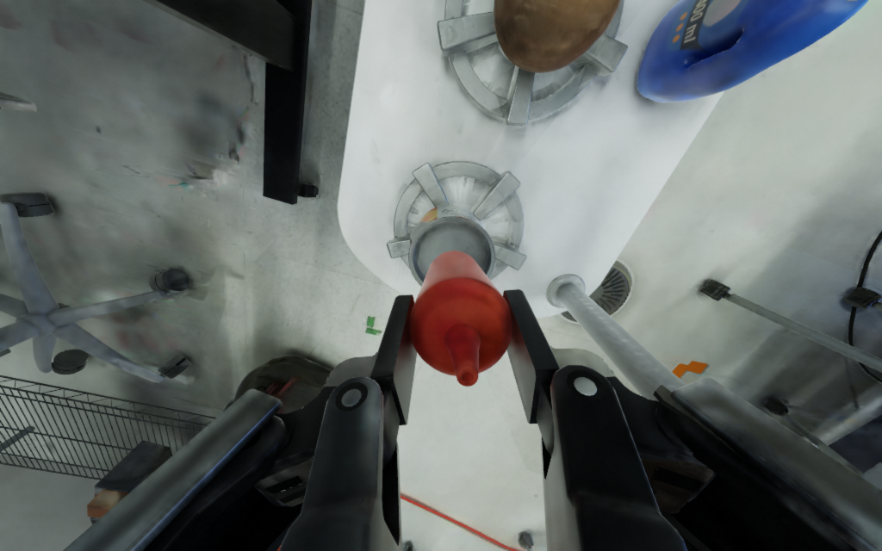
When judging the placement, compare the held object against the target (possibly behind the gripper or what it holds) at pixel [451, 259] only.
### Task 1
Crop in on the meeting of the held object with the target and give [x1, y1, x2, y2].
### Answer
[280, 160, 650, 530]
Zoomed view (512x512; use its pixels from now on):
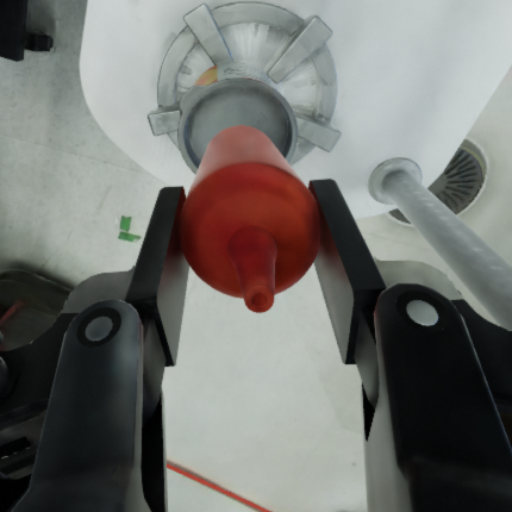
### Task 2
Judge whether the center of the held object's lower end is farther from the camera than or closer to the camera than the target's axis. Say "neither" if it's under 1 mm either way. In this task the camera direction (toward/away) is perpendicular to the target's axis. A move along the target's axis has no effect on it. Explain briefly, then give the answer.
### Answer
Leading end at [240, 161], target at [237, 137]
Gap along the axis ≈ 30.3 mm
Pushed straight in, it lands at [238, 137]
Its miss has a component of 0.2 px closer to the camera
Scale that way ≈ 1.7 px/mm
Offset = 0.2 / 1.7 = 0.1 mm
So: neither
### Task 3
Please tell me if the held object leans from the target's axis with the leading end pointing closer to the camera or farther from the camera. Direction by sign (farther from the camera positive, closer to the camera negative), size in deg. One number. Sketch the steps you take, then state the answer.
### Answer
Leading end at [240, 161]
50 mm back along its center line: [244, 191]
If it were straight, that would be at [245, 222]
The difference has a component of 28.7 px closer to the camera
At about 2.5 px/mm, that's 28.7 / 2.5 = 11.5 mm
Its tail end leans asin(11.5 / 50) = 13° that way, so its leading end points farther from the camera
So: 13
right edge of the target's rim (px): [291, 133]
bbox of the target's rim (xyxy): [184, 85, 291, 184]
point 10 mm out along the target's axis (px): [238, 144]
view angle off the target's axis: 21°
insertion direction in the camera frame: [0.01, -0.42, 0.91]
